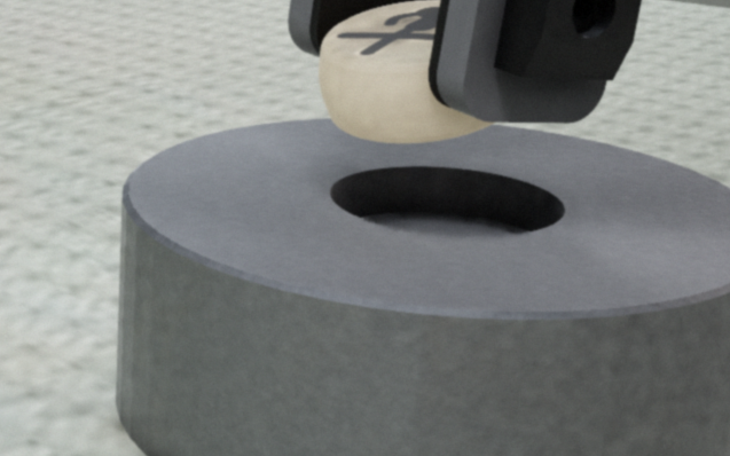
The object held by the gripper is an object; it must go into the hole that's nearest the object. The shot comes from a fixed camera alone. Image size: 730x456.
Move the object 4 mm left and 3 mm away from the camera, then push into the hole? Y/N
No. That move goes the wrong way. Swing the object's tail end 10° right and 8° away from the camera, pivoting on its bottom. Move the object 4 mm right and 3 mm away from the camera. Then guide it straight in.

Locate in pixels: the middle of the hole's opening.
[446, 199]

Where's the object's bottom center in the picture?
[424, 109]

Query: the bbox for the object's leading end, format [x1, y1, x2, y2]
[329, 74, 520, 147]

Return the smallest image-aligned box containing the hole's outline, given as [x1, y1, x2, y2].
[330, 166, 564, 236]

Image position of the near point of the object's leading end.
[423, 147]

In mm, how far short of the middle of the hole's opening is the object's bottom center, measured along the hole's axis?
12 mm

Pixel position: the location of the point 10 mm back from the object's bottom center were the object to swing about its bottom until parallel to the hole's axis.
[430, 31]

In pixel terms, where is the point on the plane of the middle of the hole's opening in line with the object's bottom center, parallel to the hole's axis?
[417, 203]

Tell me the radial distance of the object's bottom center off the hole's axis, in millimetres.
5
